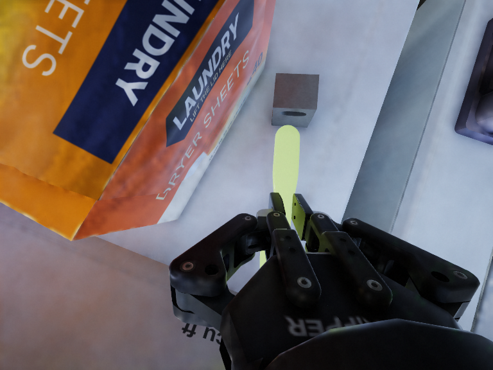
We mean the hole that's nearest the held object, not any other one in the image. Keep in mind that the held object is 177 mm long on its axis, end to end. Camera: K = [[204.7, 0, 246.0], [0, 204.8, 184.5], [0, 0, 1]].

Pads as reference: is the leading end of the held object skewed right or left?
Right
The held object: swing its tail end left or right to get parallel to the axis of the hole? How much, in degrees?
0 degrees
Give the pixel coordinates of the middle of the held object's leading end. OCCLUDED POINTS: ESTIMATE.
(288, 125)
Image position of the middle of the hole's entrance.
(293, 113)
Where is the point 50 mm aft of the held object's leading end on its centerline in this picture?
(284, 180)
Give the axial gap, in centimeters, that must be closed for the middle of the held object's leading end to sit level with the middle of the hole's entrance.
1.0 cm
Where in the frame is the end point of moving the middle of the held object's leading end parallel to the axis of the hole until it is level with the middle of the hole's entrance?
(289, 114)
